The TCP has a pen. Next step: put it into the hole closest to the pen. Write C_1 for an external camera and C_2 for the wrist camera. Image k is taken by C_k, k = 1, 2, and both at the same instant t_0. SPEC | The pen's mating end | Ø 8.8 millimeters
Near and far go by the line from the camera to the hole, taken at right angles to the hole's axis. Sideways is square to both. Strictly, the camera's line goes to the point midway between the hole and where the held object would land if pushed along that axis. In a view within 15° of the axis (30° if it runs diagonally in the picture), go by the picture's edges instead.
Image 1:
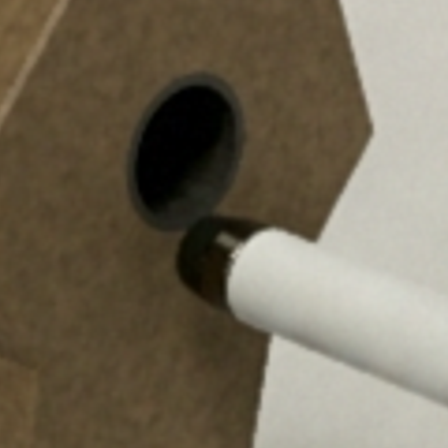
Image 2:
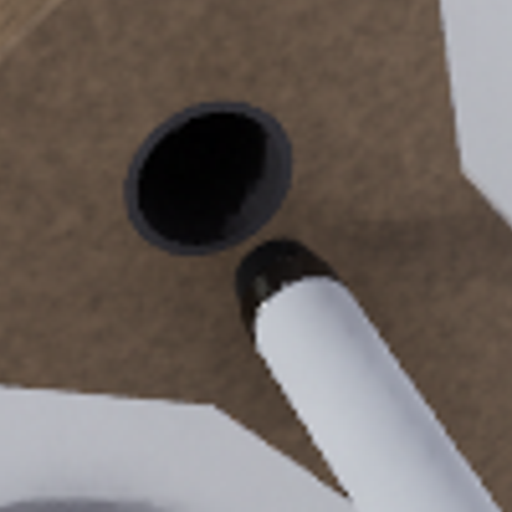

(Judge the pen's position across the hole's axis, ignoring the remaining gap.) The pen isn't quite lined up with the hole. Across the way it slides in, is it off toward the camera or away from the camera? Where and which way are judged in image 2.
away
